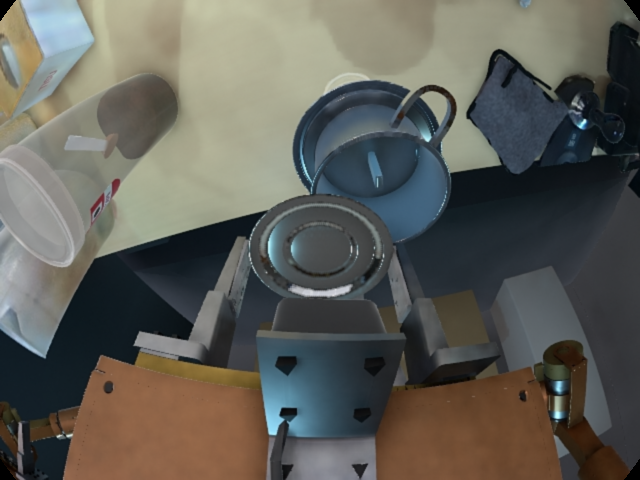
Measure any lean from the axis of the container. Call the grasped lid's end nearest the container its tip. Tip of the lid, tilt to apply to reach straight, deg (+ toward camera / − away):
8°

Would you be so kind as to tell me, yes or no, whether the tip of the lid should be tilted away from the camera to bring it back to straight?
No

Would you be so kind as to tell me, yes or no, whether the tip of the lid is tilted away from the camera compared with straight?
Yes

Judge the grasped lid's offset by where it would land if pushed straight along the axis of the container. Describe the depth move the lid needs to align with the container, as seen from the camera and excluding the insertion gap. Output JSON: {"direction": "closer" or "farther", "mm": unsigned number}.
{"direction": "closer", "mm": 23.2}

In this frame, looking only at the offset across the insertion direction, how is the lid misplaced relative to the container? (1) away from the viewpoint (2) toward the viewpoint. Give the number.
1

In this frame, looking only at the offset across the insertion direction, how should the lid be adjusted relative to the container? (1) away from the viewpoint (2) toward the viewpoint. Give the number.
2

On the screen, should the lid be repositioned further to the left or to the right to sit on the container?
It should be repositioned further to the right.
